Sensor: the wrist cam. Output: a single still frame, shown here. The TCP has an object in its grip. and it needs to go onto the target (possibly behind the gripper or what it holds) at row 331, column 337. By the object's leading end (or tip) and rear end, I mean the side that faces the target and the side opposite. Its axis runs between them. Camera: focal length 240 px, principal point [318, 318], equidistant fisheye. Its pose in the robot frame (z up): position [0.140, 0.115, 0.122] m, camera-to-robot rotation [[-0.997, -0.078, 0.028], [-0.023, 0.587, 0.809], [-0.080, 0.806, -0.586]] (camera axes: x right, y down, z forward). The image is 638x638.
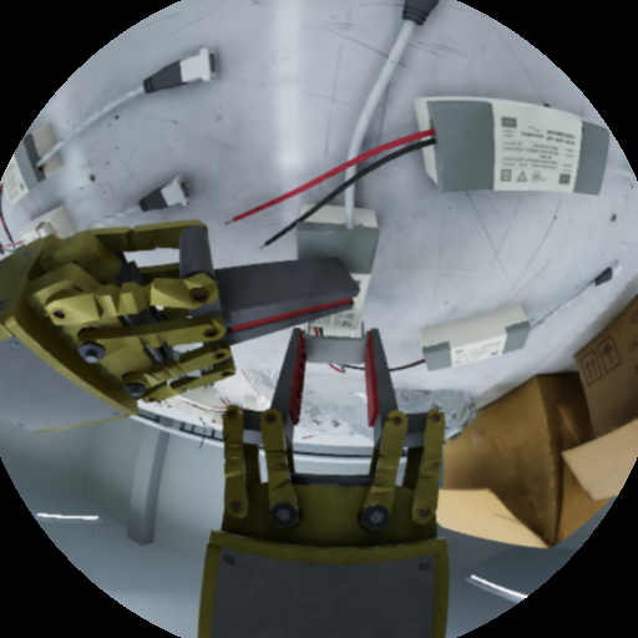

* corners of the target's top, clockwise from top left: [323, 325], [352, 327], [349, 337], [322, 335]
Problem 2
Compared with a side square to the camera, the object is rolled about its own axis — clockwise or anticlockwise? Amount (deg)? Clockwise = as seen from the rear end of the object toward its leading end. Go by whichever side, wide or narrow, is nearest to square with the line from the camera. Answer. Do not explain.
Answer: anticlockwise, 1°
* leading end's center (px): [336, 331]
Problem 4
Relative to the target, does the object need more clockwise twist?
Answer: Yes.
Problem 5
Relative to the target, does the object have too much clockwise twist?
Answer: No.
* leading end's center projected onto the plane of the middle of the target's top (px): [336, 324]
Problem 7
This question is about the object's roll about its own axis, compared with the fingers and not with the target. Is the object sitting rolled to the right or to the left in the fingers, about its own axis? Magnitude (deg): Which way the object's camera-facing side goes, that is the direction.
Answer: 0°
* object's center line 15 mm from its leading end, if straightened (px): [335, 351]
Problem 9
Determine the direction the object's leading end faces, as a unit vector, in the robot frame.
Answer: [0.00, 0.18, -0.98]
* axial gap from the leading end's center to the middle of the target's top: 6 mm
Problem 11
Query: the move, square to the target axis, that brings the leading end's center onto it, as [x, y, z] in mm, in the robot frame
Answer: [-1.2, 9.0, 0.0]
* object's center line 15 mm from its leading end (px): [335, 348]
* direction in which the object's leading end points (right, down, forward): [0.08, -0.69, 0.72]
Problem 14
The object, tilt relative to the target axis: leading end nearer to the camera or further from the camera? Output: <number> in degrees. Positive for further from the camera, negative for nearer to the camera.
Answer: 10
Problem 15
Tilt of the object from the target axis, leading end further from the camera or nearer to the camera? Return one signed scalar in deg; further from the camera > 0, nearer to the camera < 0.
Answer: 10
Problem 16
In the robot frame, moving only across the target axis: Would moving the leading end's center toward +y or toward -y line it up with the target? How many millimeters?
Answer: +y, 9 mm
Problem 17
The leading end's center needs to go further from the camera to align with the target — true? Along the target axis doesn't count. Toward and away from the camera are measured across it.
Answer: yes
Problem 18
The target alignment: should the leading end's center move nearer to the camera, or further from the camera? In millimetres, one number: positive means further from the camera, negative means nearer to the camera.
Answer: 9
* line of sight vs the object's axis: 46°
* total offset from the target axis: 9 mm
